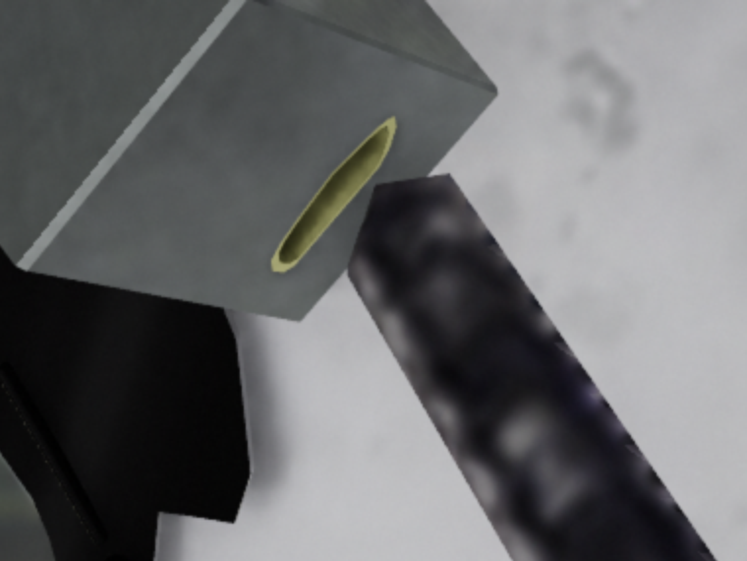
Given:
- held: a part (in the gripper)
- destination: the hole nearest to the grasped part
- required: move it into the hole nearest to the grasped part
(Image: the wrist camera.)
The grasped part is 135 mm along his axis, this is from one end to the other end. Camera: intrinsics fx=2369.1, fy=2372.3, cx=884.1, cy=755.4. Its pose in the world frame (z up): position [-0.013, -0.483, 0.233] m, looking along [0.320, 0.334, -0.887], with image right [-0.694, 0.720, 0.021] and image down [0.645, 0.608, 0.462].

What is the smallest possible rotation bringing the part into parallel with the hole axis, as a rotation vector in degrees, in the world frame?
[-12, 0, 1]

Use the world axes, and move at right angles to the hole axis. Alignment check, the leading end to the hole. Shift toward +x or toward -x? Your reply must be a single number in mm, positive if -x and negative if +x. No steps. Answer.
-3

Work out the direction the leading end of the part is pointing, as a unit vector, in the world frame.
[-0.01, -0.71, -0.70]

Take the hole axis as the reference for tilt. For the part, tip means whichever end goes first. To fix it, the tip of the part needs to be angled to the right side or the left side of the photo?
It needs to be angled to the left side.

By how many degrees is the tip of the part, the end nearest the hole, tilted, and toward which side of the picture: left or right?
5° to the right

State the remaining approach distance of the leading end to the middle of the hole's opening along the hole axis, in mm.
4 mm

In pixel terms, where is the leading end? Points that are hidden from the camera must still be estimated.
(373, 193)

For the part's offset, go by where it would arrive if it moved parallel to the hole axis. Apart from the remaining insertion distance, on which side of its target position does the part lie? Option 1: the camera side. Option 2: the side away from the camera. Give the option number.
1

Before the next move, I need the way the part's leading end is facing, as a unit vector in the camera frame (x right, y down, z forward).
[-0.52, -0.76, 0.38]

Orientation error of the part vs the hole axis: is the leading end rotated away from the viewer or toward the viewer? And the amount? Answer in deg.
11 deg away

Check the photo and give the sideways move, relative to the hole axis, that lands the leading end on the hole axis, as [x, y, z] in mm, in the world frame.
[3.4, 1.4, -2.1]

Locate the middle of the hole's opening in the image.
(334, 195)

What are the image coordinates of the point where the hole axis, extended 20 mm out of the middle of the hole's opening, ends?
(491, 394)

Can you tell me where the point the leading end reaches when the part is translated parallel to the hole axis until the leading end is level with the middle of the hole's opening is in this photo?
(343, 155)

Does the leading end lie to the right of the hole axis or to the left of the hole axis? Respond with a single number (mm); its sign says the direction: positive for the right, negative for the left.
+2

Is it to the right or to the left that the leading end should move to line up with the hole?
Left
